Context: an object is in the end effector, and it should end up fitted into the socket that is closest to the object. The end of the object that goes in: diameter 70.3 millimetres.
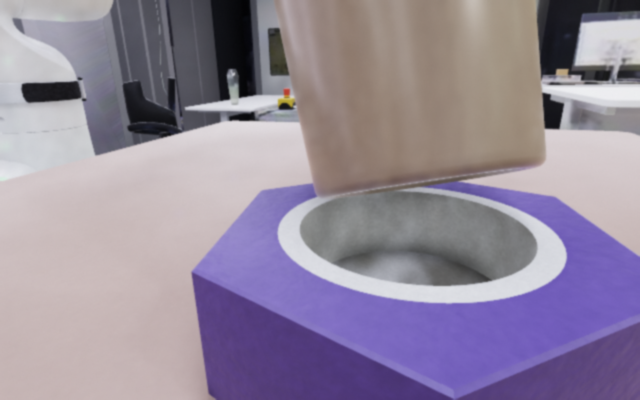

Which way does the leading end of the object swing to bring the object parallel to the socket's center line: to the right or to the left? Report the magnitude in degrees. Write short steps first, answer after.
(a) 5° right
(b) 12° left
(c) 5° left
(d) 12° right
Leading end at (423,184)
50 mm back along its center line: (399,26)
If it were straight, that would be at (437,4)
The difference has a component of 38.1 px to the left
At about 3.57 px/mm, that's 38.1 / 3.57 = 10.7 mm
Its tail end leans asin(10.7 / 50) = 12° that way, so its leading end points to the right
Final answer: b
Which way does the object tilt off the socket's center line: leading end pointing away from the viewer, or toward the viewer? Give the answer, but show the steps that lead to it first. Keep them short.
If it were straight, the object would be seen about 73° from end-on
It's seen about 91° from end-on
Its tail end leans 91 - 73 = 18° away from the viewer, so its leading end points toward the viewer
Final answer: Toward
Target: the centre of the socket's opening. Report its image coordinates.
(411,225)
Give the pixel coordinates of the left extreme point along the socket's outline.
(304,216)
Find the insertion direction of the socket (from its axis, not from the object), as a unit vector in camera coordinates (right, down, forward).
[0.01, 0.94, 0.33]
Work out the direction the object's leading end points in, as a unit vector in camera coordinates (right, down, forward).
[0.14, 0.99, -0.02]
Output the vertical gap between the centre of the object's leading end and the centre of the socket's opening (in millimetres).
13.4
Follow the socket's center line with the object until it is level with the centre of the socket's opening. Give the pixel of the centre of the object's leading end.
(420,224)
